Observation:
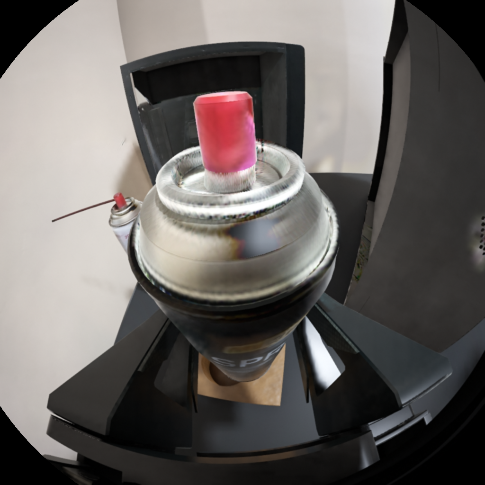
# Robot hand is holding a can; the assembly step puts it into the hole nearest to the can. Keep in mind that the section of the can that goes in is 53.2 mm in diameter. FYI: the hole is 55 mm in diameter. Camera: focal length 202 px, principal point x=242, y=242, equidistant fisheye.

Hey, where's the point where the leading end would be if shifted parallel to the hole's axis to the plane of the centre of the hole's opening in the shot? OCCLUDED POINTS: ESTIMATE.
x=247, y=360
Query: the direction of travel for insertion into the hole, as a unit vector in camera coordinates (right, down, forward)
[0.12, 0.71, 0.69]
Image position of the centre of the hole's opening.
x=226, y=361
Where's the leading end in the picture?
x=244, y=354
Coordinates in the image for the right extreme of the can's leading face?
x=273, y=353
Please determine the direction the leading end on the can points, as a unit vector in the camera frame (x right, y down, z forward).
[0.02, 0.68, 0.73]
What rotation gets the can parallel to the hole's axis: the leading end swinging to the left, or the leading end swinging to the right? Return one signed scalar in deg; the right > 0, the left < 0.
5
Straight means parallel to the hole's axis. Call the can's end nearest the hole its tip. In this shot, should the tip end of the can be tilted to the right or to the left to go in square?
It should be tilted to the right.
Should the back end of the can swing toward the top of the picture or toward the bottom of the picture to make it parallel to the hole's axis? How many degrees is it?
3° up
